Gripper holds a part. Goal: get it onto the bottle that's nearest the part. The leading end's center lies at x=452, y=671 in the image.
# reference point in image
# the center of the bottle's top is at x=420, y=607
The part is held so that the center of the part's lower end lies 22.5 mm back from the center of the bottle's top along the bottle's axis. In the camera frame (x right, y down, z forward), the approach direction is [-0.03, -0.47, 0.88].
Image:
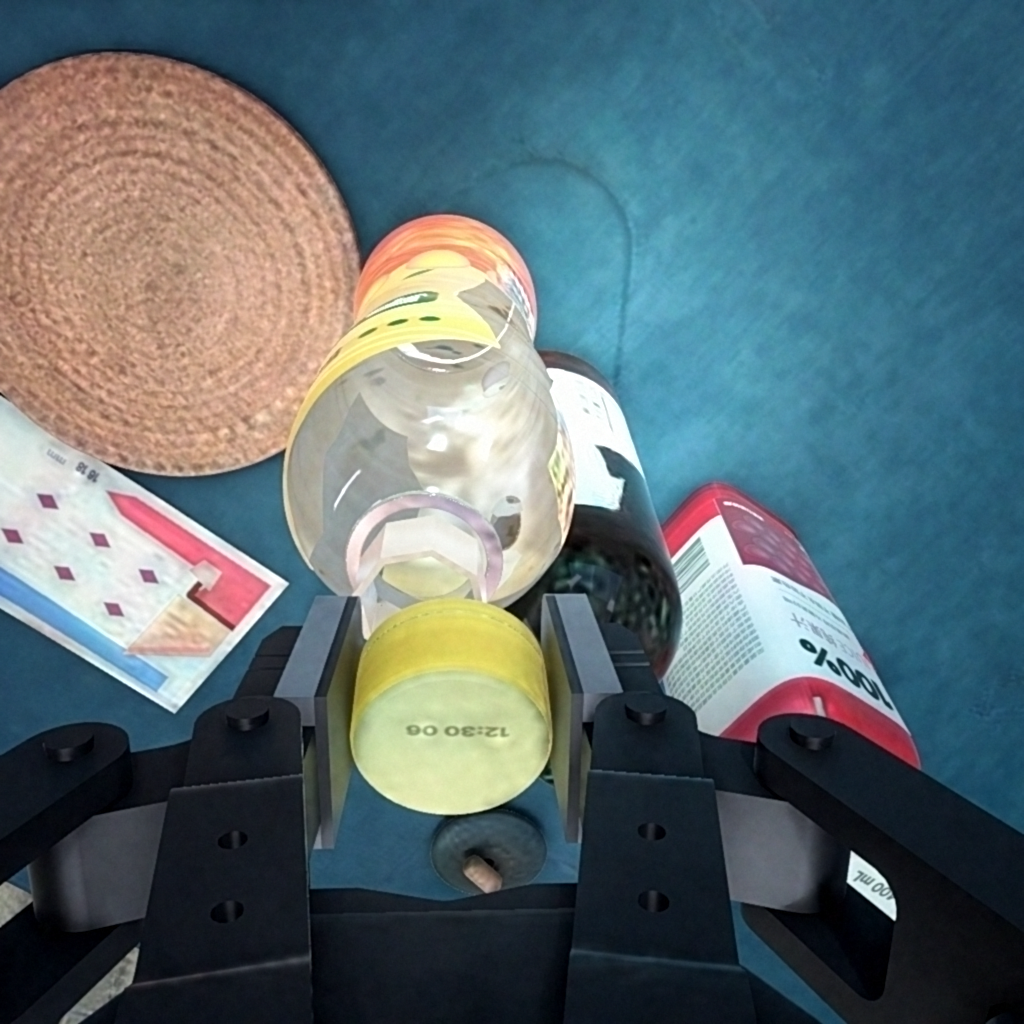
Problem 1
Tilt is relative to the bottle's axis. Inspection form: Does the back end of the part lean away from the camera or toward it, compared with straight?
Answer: The back end leans 2° away from the camera.
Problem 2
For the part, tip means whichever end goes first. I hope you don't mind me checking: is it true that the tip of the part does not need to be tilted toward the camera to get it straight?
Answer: Yes
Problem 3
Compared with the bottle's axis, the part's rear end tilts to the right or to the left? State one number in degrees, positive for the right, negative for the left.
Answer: 1
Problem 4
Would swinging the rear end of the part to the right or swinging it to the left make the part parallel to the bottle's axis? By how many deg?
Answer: 1° left
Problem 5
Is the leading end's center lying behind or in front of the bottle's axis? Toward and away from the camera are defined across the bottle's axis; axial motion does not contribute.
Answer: In front
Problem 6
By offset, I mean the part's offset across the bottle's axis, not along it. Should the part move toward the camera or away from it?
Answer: away
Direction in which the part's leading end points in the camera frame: [-0.05, -0.51, 0.86]
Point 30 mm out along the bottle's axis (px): x=410, y=715
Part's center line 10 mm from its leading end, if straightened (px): x=450, y=712
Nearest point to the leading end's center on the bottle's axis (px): x=413, y=684
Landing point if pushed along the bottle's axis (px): x=454, y=595
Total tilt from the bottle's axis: 3°
